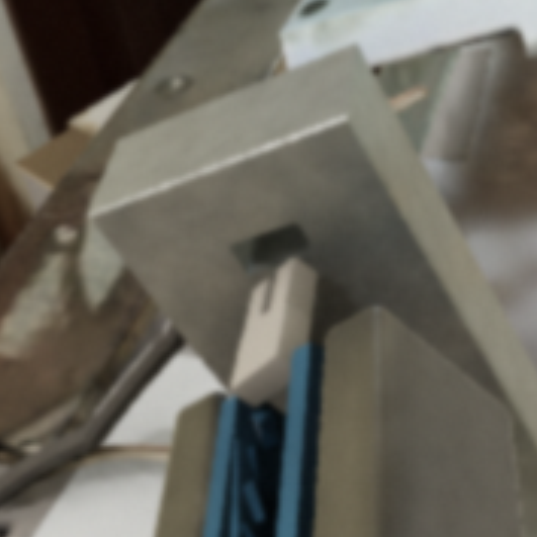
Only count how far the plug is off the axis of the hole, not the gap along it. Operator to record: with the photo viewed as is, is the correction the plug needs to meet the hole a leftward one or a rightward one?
Leftward

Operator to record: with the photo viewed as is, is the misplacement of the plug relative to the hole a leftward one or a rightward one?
Rightward

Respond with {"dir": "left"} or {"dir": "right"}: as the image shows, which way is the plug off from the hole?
{"dir": "right"}

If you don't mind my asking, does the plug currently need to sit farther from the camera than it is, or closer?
closer

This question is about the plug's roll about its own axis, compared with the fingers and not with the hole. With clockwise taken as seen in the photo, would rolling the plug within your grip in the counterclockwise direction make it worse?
Yes

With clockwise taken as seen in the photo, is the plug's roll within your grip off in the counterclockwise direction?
Yes

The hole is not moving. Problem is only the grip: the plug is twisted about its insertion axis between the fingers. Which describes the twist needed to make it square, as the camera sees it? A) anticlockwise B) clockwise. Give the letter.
B

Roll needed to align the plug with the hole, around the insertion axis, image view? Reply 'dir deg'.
cw 22

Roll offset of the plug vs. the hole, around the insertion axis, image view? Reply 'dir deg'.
ccw 22
